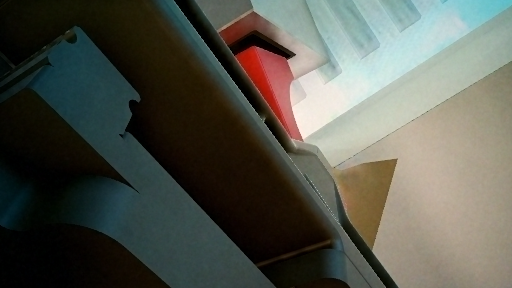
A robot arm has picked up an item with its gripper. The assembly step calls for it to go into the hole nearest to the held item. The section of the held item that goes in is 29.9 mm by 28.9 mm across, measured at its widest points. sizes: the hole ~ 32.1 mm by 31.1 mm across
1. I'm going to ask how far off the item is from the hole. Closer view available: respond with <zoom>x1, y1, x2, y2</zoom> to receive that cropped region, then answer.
<zoom>130, 0, 330, 200</zoom>
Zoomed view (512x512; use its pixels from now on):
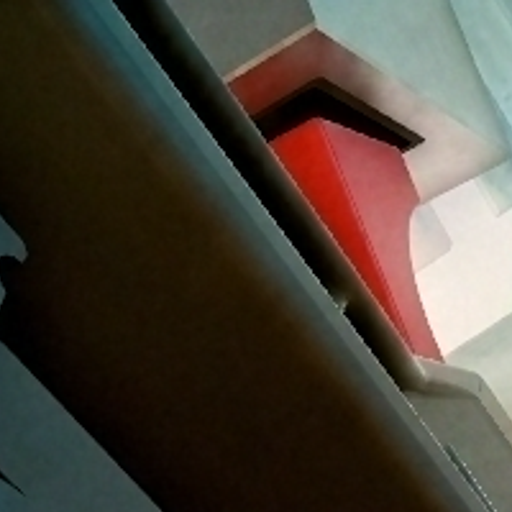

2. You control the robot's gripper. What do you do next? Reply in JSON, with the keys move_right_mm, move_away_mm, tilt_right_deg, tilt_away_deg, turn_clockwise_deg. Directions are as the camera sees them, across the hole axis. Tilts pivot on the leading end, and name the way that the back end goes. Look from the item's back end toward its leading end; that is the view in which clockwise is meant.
{"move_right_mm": 0.7, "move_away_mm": 1.9, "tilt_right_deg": -2, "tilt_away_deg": -6, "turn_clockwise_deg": -1}

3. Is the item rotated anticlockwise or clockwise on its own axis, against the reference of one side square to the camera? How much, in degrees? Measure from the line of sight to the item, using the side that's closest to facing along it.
anticlockwise, 23°
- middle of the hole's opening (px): [272, 171]
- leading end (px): [270, 180]
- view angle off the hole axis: 67°
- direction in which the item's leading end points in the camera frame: [-0.36, -0.92, 0.14]
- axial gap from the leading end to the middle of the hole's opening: 2.0 mm
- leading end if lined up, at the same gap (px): [276, 183]
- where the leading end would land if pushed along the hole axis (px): [266, 167]
